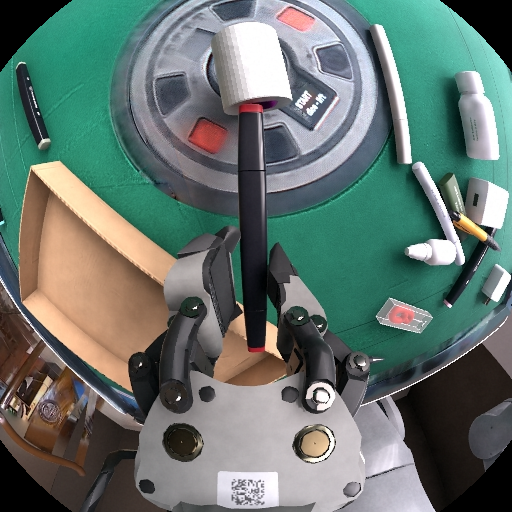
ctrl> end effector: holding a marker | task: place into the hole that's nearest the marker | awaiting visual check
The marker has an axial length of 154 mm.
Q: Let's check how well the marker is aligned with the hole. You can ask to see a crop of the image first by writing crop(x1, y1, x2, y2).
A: crop(180, 70, 300, 190)
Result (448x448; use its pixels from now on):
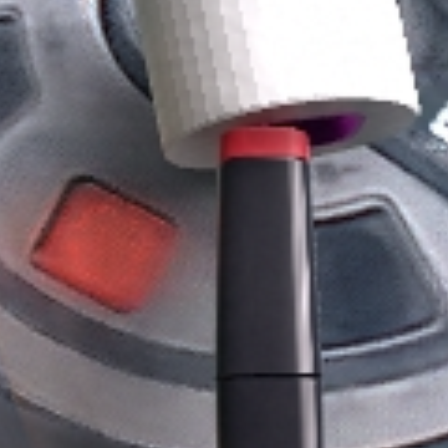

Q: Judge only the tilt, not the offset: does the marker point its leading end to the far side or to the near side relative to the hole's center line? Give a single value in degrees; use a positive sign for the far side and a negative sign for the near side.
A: +7

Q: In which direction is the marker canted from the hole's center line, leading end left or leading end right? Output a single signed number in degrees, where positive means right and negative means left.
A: +9

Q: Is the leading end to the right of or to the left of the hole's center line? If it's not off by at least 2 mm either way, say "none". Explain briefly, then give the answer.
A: Leading end at (262, 138), hole at (292, 136)
Gap along the axis ≈ 1.2 mm
Pushed straight in, it lands at (260, 130)
Its miss has a component of 29.8 px left
Scale that way ≈ 6.78 px/mm
Offset = 29.8 / 6.78 = 4.4 mm
Answer: left

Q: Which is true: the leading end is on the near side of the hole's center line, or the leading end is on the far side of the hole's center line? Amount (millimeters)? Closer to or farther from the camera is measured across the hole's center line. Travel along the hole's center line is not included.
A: Unclear from this view: somewhere between 9.0 mm to the near side and 3.0 mm to the far side. I'd look again from closer, or from another side.
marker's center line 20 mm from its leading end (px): (265, 264)
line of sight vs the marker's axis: 70°
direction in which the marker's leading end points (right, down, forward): [-0.02, -0.95, -0.32]
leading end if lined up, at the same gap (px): (293, 143)
